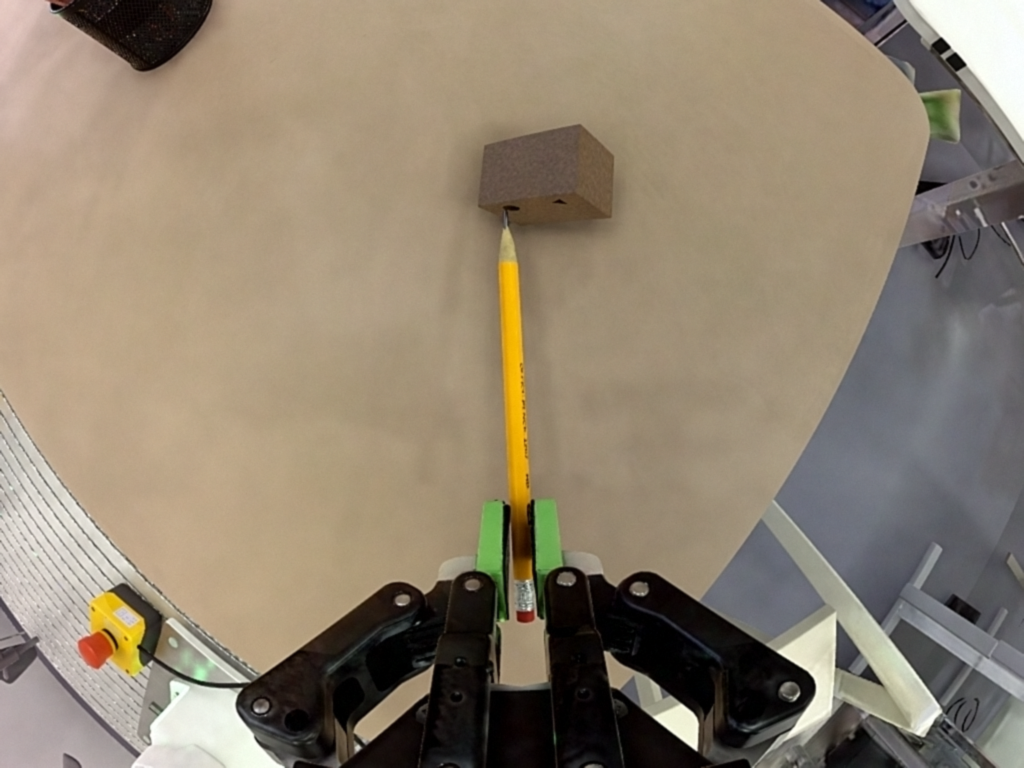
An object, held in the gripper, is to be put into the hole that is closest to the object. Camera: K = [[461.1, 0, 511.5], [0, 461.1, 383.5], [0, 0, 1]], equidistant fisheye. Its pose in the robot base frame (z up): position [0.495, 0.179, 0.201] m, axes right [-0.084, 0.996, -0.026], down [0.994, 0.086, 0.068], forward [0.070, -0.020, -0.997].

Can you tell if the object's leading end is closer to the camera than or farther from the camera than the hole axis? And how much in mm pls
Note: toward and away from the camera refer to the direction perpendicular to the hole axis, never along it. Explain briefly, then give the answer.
Leading end at (505, 209), hole at (511, 208)
Gap along the axis ≈ 0.9 mm
Pushed straight in, it lands at (505, 207)
Its miss has a component of 0.1 px closer to the camera
Scale that way ≈ 0.71 px/mm
Offset = 0.1 / 0.71 = 0.1 mm
=> closer, 0.1 mm

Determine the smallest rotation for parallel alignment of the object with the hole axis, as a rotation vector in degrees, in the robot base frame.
[0, 14, -8]

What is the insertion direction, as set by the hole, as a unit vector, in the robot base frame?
[-1.00, 0.00, 0.00]

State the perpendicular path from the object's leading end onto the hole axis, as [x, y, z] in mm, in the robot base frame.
[0.0, 2.4, -0.2]

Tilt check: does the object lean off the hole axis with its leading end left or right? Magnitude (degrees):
left, 7 degrees

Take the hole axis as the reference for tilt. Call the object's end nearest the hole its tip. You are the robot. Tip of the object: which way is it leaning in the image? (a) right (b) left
b

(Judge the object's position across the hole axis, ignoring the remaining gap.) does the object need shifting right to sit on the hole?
yes

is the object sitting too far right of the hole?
no

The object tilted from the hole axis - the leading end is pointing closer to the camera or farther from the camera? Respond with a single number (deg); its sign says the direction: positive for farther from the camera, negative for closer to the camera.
14

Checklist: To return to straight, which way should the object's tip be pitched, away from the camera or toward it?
The tip should be pitched 14° toward the camera.
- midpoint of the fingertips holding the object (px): (521, 524)
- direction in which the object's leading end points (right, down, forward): [-0.05, -0.98, 0.18]
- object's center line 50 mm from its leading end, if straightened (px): (494, 327)
